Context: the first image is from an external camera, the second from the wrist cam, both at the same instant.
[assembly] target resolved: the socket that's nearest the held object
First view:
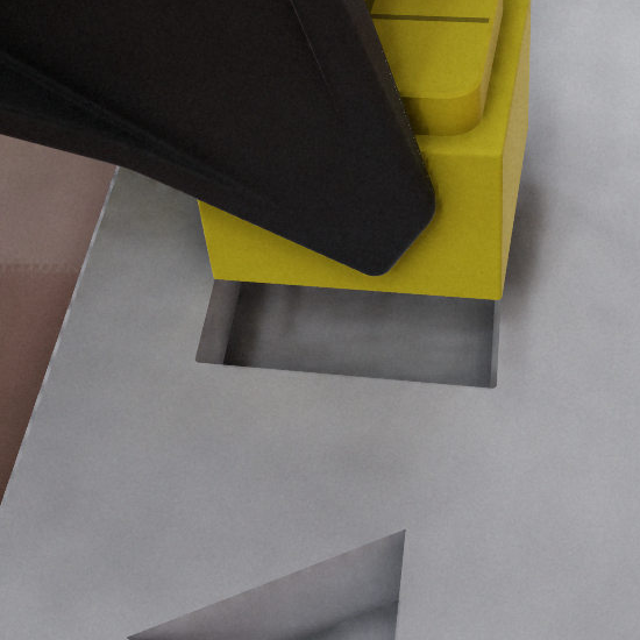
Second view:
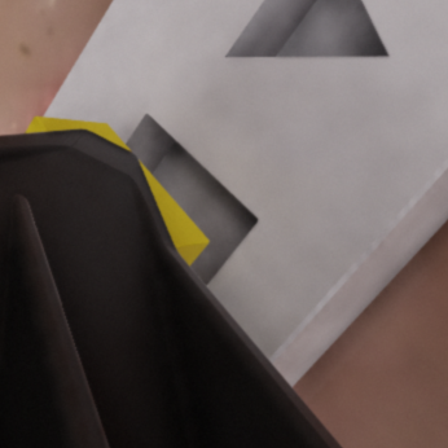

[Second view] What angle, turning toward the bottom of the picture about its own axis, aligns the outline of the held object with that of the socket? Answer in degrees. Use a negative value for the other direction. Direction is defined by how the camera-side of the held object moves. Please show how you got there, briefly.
Across its leading end, its midline runs from [69, 180] to [159, 302]
Matched to the socket, that would run from [66, 184] to [162, 298]
So it's rolled about 4° toward the bottom of the picture
So: -4

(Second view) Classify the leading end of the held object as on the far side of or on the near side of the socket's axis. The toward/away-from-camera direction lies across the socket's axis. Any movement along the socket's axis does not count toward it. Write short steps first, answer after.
The second view: leading end at [110, 236], socket at [149, 226]
The first view: leading end at [379, 198], socket at [360, 264]
Let g be the gap along the axis, d the offset away from the second view's camera, and s the offset downward in the second view
s ≈ 2.6 mm
In the second view it looks 7.3 mm out along the axis: 0.62 g + 0.78 d - 0.01 s = 7.3
In the first view it looks 2.2 mm across the axis (right is positive): 0.84 d - 0.54 s = 2.2
Solving: g = 6.4 mm, d = 4.3 mm
So: far side

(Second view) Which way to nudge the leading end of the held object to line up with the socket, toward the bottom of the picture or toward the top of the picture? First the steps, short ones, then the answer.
Leading end at [110, 236], socket at [149, 226]
Gap along the axis ≈ 6.5 mm
Pushed straight in, it lands at [131, 238]
Its miss has a component of 13.1 px toward the bottom of the picture
Scale that way ≈ 5.06 px/mm
Offset = 13.1 / 5.06 = 2.6 mm
So: up

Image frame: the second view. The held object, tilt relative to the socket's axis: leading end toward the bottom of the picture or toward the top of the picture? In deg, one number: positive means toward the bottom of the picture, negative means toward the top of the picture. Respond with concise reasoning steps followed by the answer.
Leading end at [110, 236]
10 mm back along its center line: [74, 240]
If it were straight, that would be at [74, 233]
The difference has a component of 6.8 px toward the bottom of the picture
At about 5.57 px/mm, that's 6.8 / 5.57 = 1.2 mm
Its rear end leans asin(1.2 / 10) = 7° that way, so its leading end points toward the top of the picture
So: -7
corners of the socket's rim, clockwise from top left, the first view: [244, 158], [506, 178], [496, 388], [194, 362]
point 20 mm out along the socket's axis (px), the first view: [361, 136]
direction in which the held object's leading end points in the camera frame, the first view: [0.07, 0.72, 0.69]
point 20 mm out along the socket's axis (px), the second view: [78, 218]
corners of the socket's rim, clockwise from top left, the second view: [146, 112], [259, 219], [152, 354], [66, 231]
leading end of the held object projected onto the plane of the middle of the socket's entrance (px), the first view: [378, 237]

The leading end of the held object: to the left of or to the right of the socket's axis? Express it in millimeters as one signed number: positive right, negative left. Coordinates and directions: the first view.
2.1

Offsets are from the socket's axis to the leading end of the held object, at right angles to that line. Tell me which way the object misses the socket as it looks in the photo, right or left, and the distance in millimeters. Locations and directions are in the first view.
Right, 2.1 millimeters

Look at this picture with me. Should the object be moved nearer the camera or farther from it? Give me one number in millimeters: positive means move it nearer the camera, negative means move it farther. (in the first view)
+4.5 mm

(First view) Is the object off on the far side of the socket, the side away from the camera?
Yes
